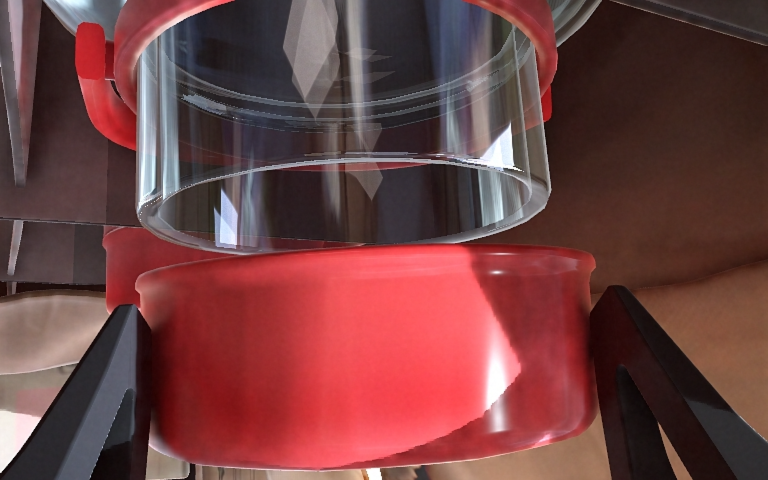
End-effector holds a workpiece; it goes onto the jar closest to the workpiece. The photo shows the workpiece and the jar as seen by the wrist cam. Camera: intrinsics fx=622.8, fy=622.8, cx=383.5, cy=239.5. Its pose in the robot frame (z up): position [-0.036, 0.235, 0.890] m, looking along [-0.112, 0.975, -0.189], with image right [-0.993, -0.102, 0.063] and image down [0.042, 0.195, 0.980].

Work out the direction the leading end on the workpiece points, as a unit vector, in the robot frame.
[-0.01, -0.05, -1.00]

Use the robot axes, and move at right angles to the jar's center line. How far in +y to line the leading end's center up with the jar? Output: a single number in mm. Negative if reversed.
-4.7

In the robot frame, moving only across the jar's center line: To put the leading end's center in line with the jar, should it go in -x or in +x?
+x

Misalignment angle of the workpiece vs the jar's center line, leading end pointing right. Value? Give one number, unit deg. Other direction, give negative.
1

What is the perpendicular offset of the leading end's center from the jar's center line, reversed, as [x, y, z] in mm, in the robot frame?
[4.5, -4.7, 0.0]

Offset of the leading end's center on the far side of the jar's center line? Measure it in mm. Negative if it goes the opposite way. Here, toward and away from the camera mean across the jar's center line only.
5.0

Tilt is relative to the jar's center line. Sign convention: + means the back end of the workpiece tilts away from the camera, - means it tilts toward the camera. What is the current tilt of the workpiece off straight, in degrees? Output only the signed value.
+3

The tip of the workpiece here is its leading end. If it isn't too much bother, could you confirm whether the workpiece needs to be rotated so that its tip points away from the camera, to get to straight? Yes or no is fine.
Yes
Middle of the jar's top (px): (348, 222)
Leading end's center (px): (367, 274)
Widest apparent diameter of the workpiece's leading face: 459 px
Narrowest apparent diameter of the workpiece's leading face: 43 px
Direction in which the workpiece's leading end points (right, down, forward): [-0.05, -0.99, 0.14]
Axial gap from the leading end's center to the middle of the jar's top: 12.5 mm
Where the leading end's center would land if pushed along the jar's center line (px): (365, 226)
